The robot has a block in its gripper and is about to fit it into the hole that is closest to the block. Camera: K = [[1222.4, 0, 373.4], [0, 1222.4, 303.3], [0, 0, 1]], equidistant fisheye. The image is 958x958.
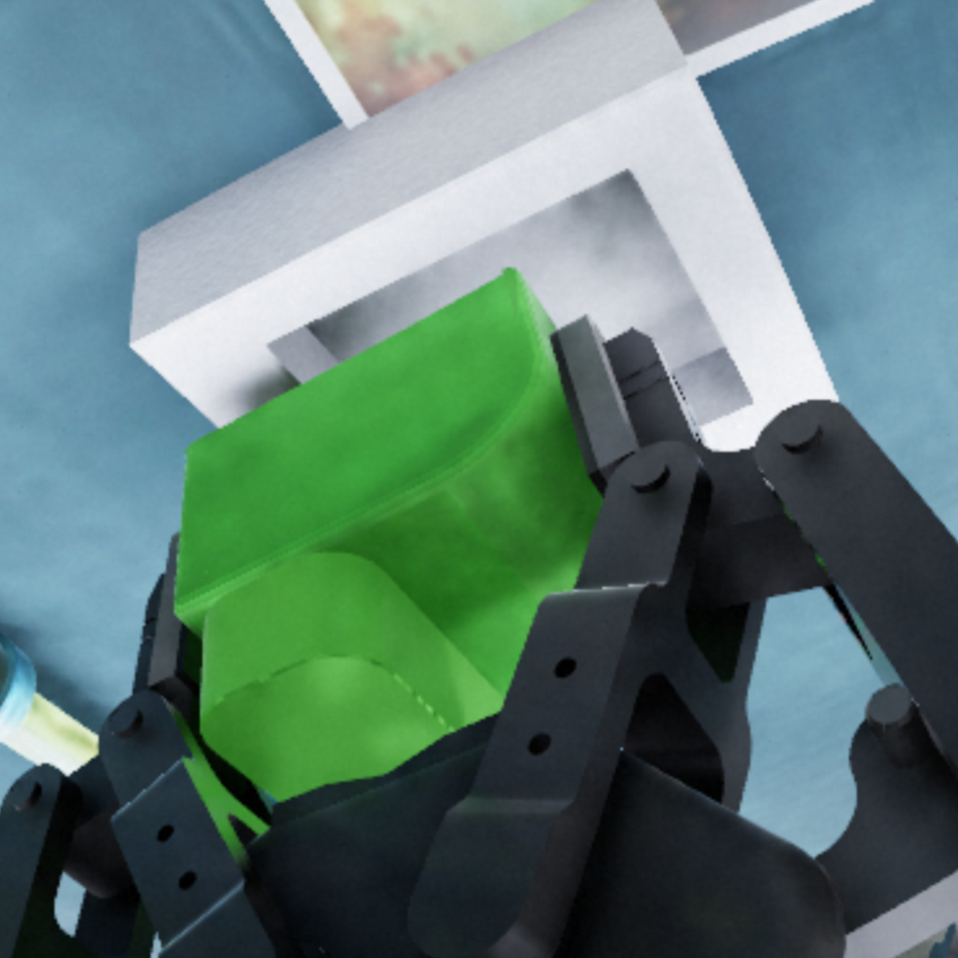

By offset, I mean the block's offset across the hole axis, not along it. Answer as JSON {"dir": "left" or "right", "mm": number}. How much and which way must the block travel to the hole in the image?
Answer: {"dir": "right", "mm": 18}

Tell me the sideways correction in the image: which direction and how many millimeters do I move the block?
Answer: Right, 18 mm

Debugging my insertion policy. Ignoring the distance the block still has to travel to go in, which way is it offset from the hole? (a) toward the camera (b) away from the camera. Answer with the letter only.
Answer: b

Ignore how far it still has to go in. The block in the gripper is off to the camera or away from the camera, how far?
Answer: Away from the camera, 7 mm.

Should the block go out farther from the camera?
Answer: No

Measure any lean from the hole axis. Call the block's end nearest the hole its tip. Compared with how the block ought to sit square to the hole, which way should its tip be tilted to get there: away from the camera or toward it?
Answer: Toward it

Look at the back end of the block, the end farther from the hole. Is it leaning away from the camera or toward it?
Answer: Toward it
